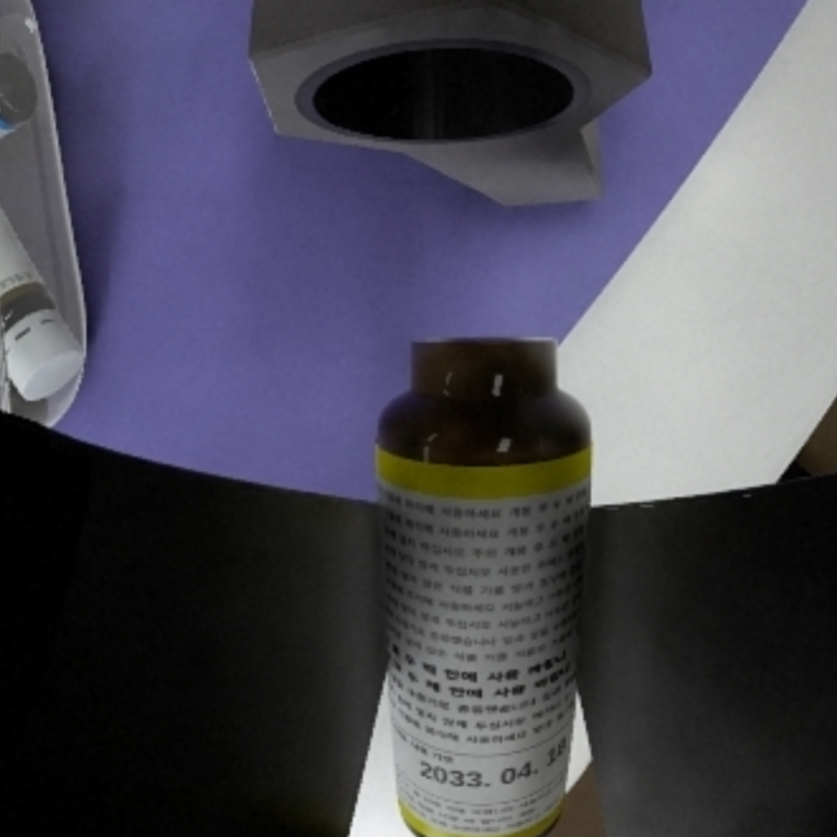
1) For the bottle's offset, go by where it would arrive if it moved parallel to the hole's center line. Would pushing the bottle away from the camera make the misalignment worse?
Yes

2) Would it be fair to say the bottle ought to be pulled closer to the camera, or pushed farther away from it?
pulled

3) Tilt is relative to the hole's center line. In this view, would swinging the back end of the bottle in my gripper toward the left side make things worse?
Yes

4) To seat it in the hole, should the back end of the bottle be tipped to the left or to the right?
right

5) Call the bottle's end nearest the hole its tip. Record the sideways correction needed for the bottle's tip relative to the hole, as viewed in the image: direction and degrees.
Left, 2°

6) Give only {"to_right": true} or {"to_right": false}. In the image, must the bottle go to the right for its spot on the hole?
{"to_right": false}

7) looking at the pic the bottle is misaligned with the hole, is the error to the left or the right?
to the right
